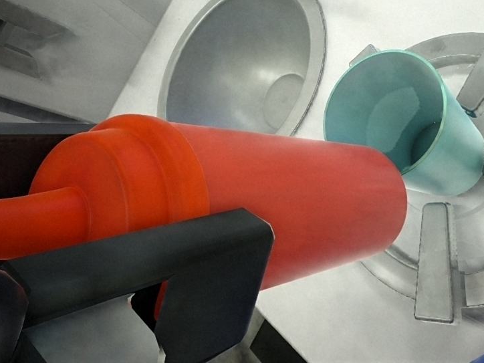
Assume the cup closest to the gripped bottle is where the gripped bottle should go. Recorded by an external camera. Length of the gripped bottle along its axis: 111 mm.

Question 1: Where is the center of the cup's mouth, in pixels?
[380, 112]
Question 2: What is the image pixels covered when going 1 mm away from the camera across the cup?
2.4
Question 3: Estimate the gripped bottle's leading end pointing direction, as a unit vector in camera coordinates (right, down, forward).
[0.49, 0.14, 0.86]
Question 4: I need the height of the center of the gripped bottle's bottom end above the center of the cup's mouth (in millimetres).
9.5 mm
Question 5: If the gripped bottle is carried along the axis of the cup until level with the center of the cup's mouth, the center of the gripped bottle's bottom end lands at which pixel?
[371, 204]
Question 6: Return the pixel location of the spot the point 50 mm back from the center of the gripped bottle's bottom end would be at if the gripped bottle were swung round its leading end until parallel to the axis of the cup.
[248, 166]
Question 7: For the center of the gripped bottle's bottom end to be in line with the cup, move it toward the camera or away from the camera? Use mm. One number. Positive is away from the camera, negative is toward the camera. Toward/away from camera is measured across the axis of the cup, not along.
12.9
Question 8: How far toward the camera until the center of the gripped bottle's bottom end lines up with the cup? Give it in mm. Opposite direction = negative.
-12.9
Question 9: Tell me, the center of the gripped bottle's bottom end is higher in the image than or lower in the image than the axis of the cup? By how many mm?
lower, 29.7 mm
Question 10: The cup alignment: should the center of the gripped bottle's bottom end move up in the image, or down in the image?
up
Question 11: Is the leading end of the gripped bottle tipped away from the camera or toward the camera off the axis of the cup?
away
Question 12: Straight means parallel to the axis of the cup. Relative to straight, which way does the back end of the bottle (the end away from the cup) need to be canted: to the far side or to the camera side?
Far side
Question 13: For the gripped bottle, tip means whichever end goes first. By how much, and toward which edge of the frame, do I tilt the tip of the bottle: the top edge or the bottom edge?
8.5° toward the bottom edge
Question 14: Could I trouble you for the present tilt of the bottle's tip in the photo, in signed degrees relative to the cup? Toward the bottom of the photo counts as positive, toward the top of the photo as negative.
-8.5°
